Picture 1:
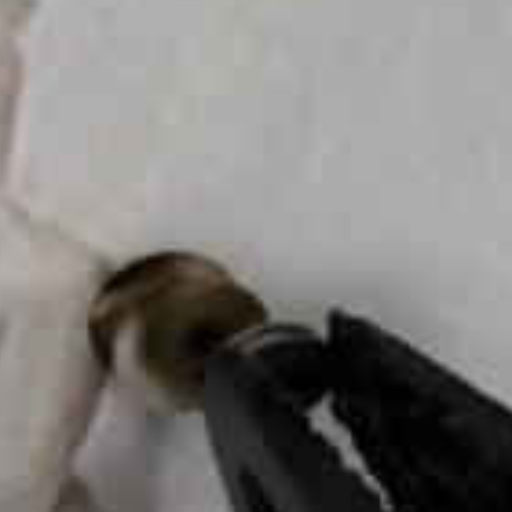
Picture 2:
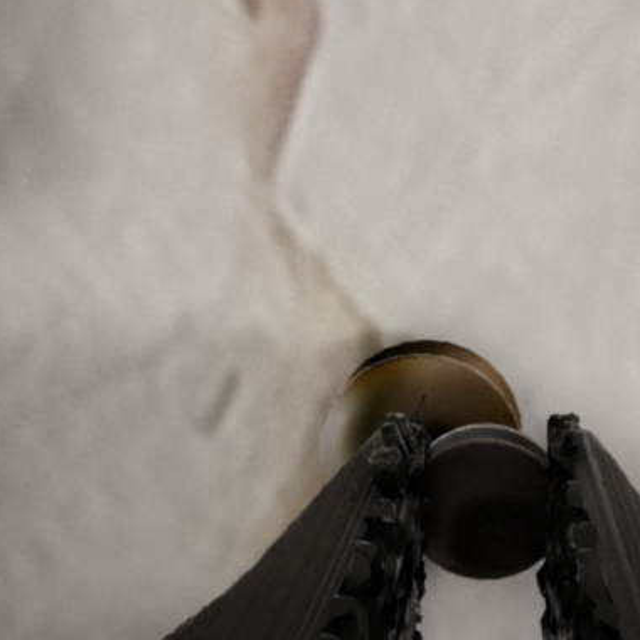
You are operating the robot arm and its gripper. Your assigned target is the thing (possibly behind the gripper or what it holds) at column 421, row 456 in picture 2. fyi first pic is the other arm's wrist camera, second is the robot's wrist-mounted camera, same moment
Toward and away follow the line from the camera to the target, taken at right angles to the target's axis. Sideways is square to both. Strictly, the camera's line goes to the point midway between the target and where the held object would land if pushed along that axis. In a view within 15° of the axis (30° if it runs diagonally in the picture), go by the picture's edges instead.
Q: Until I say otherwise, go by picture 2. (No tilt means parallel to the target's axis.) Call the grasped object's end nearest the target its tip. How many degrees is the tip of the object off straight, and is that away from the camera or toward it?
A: 10°, toward the camera
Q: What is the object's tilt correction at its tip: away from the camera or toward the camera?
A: The tip needs 10° away from the camera.
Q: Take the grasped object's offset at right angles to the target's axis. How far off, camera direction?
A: 1.3 mm too far from the camera.
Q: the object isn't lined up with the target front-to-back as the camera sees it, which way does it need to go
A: forward, toward the camera
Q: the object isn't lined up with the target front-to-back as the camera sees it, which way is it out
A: back, away from the camera
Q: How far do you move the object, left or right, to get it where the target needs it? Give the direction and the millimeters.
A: 7.8 mm left
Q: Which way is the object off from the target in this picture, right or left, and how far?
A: Right, 7.8 mm
